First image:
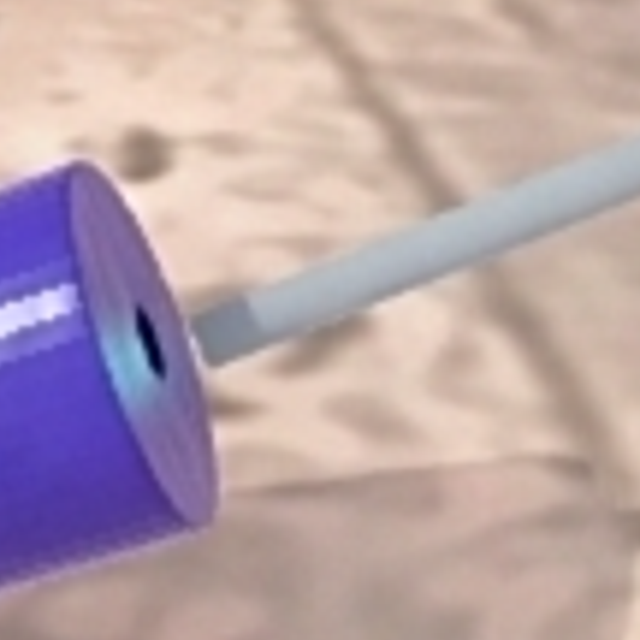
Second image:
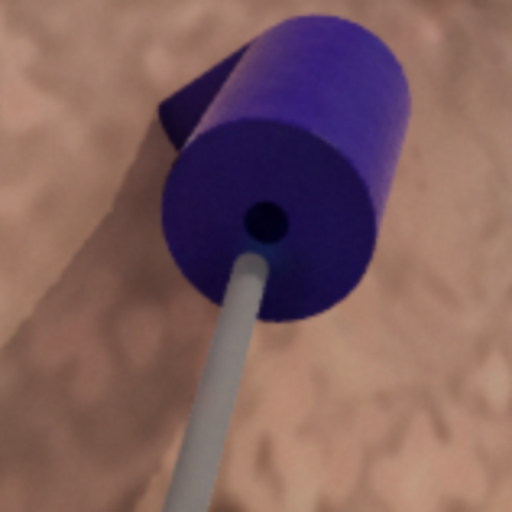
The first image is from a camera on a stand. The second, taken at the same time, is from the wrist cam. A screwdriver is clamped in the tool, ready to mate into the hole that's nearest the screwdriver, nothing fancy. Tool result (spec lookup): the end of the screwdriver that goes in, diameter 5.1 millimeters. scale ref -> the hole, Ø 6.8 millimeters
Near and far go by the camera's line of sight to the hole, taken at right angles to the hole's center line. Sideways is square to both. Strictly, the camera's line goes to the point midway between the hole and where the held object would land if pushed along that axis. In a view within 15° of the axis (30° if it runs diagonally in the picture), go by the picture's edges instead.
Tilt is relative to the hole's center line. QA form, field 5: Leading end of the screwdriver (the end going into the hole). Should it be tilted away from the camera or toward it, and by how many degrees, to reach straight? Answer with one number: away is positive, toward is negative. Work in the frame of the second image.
4°

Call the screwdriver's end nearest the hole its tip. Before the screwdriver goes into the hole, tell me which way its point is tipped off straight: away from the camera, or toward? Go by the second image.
Toward

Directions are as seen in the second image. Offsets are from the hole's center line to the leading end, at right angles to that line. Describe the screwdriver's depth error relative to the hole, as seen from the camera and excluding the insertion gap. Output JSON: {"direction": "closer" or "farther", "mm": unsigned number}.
{"direction": "farther", "mm": 6.3}

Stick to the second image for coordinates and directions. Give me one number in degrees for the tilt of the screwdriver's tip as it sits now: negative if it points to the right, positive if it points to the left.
+5°
